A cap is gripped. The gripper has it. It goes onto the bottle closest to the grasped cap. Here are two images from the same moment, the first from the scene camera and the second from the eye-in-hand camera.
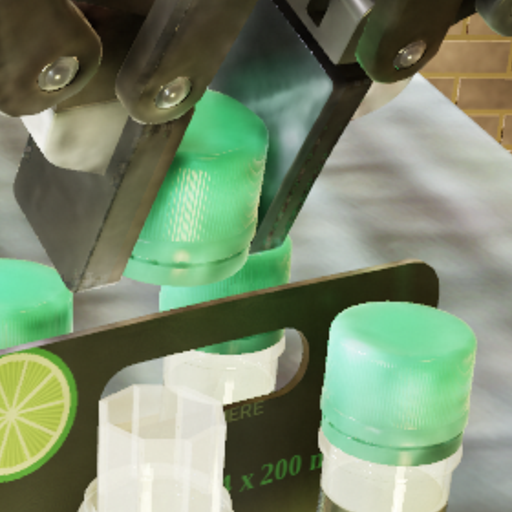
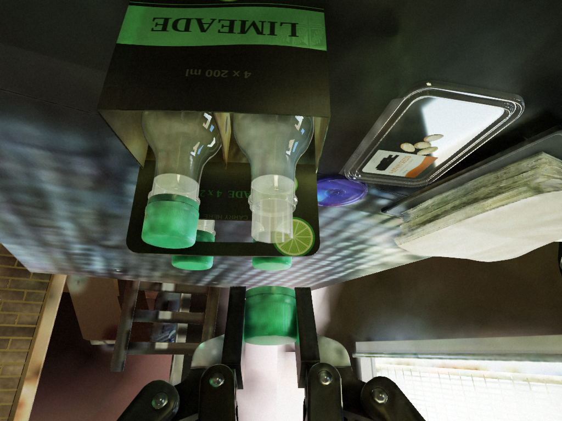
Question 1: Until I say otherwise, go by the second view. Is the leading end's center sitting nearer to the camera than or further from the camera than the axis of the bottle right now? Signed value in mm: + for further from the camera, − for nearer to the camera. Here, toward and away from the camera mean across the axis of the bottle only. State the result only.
2.0

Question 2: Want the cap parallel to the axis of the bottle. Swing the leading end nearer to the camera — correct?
yes

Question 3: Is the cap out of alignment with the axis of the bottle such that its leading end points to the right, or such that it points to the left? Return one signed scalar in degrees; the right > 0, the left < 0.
-0.6

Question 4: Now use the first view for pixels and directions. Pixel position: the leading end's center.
[164, 243]

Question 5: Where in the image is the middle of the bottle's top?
[161, 413]

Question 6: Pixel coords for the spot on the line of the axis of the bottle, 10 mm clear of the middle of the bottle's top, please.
[164, 355]

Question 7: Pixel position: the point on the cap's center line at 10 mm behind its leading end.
[172, 184]

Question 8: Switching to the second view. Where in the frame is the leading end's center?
[270, 294]

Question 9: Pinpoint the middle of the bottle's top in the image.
[272, 237]

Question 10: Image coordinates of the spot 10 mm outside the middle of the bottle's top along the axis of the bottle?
[272, 256]

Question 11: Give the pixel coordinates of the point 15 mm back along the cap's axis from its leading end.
[270, 327]

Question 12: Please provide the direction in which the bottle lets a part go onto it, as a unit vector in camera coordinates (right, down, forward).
[0.00, -0.92, 0.39]

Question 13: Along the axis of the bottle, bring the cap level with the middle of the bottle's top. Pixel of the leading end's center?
[271, 238]

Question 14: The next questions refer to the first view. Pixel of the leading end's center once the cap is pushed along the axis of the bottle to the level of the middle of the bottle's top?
[157, 407]

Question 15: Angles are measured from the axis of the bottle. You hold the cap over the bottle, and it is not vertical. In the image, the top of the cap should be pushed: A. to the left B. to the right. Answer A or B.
A
